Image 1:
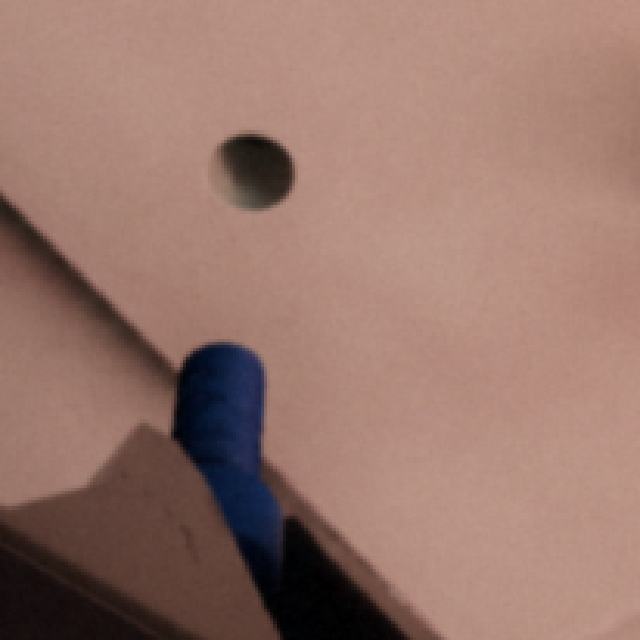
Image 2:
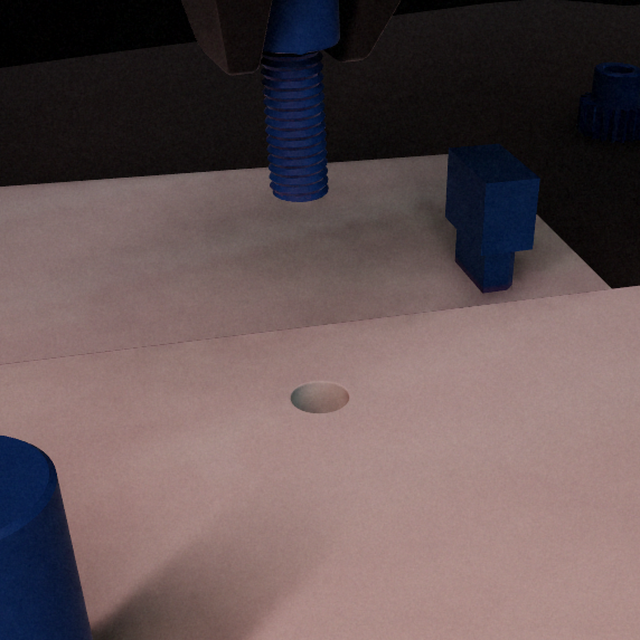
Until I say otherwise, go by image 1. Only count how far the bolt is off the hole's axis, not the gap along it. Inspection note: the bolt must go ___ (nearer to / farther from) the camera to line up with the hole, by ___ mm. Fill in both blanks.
Nearer to, 2.6 mm
